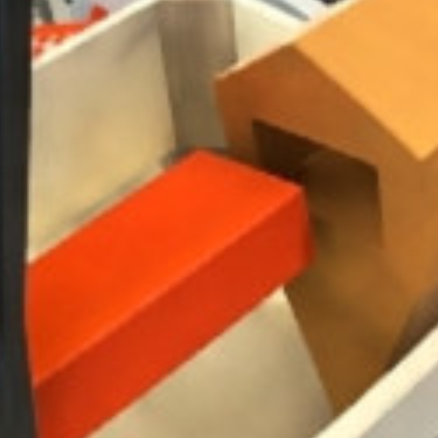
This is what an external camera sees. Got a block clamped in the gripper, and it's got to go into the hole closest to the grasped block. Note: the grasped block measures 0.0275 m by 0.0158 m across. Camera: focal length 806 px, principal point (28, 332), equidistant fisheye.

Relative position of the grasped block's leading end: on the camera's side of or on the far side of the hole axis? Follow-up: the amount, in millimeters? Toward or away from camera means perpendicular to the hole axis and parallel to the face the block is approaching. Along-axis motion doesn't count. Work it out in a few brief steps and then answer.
Leading end at (257, 200), hole at (316, 181)
Gap along the axis ≈ 6.0 mm
Pushed straight in, it lands at (279, 184)
Its miss has a component of 31.6 px away from the camera
Scale that way ≈ 2.95 px/mm
Offset = 31.6 / 2.95 = 10.7 mm
Final answer: far side, 10.7 mm

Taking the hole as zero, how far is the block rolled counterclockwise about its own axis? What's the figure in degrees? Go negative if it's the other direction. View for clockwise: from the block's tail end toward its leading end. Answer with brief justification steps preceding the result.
Across its leading end, its midline runs from (248, 164) to (265, 235)
Matched to the hole, that would run from (250, 165) to (263, 234)
So it's rolled about 4° counterclockwise
Final answer: +4
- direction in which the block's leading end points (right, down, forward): [0.80, -0.56, 0.21]
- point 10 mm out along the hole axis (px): (278, 210)
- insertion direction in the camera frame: [0.79, -0.58, 0.20]
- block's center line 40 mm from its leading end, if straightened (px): (90, 326)
